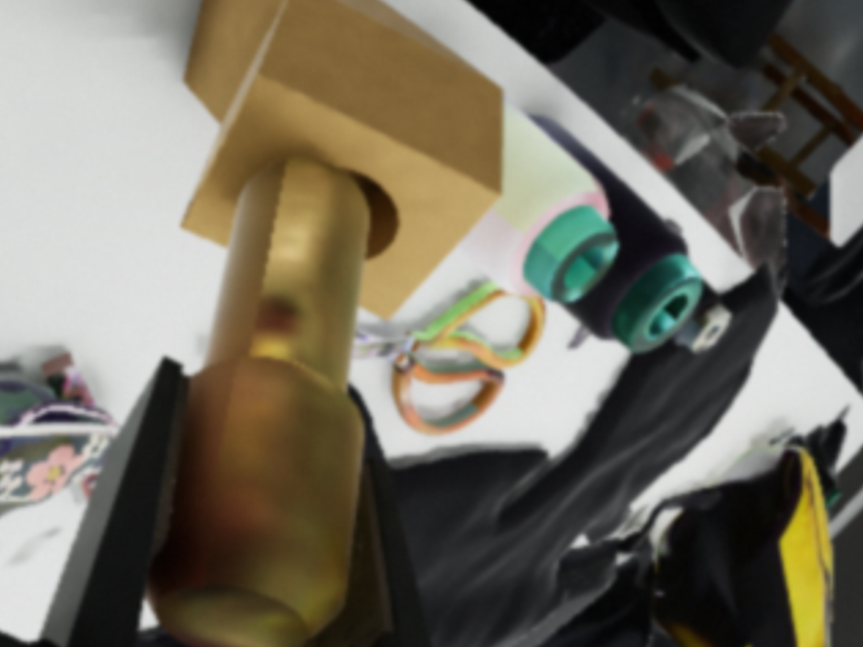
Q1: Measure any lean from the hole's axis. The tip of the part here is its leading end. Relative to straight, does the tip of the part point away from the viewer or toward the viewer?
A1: away

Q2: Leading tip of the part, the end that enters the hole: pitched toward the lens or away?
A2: Away

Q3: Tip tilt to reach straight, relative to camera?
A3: 9° toward the camera.

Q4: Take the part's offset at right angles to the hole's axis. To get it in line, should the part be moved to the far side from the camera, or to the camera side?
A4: To the far side from the camera, 3 mm.

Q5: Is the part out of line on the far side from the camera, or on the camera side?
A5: On the camera side, 3 mm.

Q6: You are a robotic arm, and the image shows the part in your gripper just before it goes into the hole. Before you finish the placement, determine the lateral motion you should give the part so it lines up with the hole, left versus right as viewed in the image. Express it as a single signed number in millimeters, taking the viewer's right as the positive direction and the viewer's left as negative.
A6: +7 mm

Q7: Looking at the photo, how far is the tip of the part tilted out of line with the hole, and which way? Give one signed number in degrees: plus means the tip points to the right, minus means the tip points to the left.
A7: -3°

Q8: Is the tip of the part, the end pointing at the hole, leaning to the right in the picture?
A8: No

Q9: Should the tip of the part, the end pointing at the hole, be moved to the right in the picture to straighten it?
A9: Yes
